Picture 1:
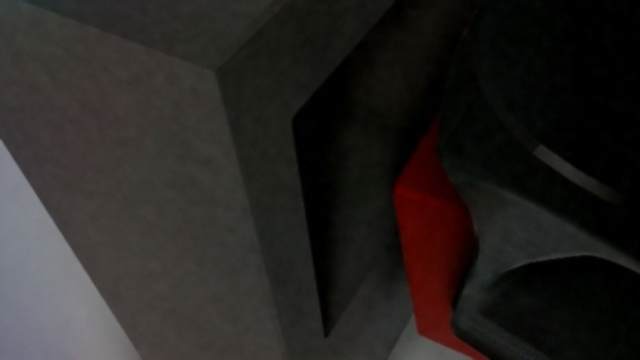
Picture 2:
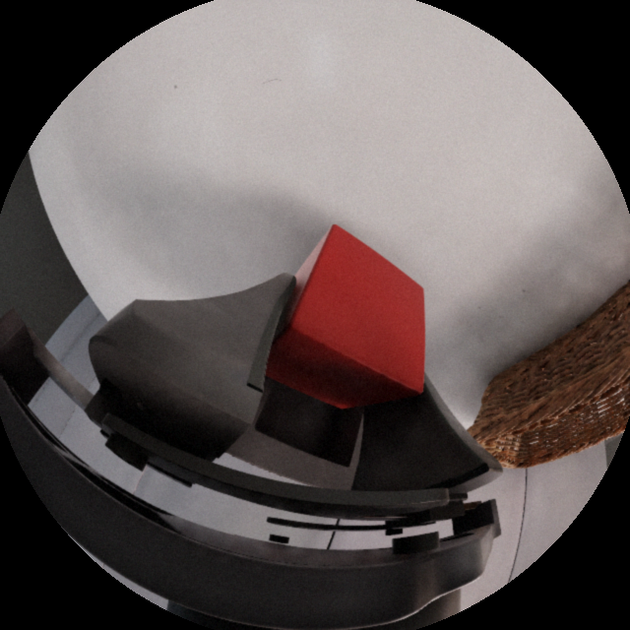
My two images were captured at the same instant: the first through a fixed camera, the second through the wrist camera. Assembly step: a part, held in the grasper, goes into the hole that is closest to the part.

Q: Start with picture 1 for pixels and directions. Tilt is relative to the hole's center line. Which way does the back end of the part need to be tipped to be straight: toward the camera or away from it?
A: The back end needs to be tipped away from the camera.
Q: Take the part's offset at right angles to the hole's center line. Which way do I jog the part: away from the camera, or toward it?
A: toward
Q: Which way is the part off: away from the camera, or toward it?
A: away
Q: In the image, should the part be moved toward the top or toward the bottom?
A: Top
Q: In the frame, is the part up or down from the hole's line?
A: It's down from the line in the frame.
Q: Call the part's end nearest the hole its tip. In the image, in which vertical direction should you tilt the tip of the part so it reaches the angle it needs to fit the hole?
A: Up
